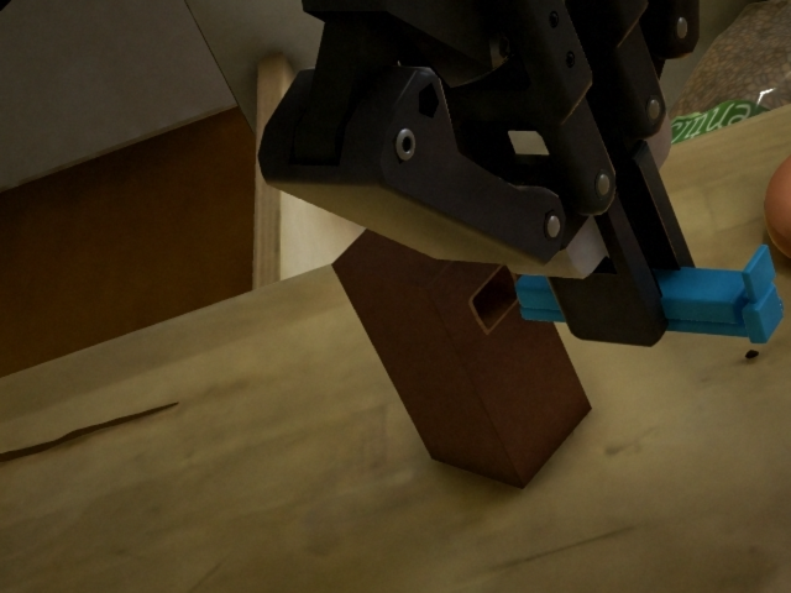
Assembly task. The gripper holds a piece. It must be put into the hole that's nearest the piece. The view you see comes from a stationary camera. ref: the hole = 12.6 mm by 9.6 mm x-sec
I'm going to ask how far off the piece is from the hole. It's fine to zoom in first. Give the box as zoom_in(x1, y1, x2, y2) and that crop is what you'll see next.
zoom_in(430, 160, 760, 490)
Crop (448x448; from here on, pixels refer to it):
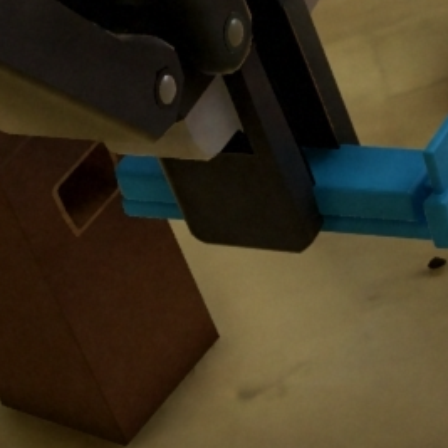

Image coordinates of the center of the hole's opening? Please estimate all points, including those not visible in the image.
[89, 186]

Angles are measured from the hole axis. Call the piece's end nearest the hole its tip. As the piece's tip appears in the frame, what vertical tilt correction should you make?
Tip tilted up

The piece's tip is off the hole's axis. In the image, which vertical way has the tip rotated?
Down

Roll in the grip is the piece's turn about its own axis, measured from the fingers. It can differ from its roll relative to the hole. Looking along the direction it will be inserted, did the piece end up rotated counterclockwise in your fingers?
No

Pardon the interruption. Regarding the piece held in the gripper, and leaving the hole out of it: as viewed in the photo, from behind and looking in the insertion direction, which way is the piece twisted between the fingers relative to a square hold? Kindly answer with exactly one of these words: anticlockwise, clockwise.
clockwise

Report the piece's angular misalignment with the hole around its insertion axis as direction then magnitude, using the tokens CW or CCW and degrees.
CW 6

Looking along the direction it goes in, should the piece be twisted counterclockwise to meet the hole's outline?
Yes.

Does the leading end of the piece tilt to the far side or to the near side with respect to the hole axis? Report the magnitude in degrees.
7 degrees to the near side

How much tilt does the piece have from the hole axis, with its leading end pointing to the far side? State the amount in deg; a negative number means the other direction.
-7

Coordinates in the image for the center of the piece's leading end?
[133, 174]

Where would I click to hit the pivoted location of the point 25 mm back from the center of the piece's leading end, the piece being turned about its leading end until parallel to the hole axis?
[254, 203]

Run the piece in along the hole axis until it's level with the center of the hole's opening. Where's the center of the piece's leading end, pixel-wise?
[96, 165]

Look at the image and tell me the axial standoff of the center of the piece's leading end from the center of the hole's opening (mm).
8
